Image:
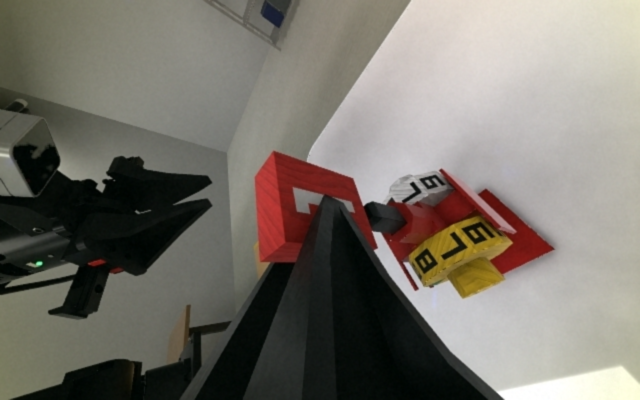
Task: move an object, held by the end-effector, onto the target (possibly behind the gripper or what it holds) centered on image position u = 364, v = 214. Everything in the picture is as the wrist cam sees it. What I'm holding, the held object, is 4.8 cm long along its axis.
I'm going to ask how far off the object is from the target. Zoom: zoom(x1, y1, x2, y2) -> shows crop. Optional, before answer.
zoom(280, 160, 410, 290)
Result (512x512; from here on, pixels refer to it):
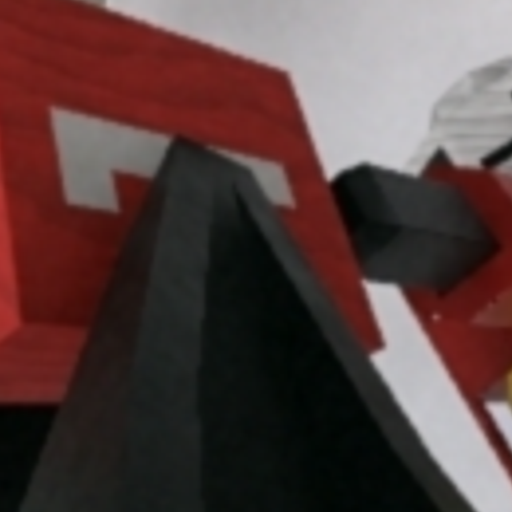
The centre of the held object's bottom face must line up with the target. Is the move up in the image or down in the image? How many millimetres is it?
up, 3.3 mm
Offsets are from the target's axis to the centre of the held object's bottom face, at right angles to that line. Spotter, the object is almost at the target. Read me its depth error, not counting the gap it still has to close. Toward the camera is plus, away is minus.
-1.7 mm
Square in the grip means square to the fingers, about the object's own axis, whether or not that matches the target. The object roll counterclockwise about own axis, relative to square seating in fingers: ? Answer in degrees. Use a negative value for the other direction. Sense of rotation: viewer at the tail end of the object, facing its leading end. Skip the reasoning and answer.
-0.6
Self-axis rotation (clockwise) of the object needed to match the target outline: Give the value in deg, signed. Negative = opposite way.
-5.6
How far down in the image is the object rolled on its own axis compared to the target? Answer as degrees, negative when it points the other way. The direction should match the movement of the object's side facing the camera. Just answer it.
5.6
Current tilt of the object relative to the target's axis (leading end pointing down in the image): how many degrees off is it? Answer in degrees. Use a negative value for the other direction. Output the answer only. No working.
0.3
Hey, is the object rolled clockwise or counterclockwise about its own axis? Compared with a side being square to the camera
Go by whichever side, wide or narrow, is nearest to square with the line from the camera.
counterclockwise
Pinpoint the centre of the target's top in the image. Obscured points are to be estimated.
[332, 214]
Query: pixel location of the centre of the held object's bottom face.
[282, 230]
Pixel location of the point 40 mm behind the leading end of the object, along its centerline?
[19, 183]
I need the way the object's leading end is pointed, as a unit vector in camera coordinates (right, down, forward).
[0.77, 0.18, 0.61]
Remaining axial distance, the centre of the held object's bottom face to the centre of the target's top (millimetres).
7.2 mm
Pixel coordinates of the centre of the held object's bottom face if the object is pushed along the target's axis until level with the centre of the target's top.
[318, 236]
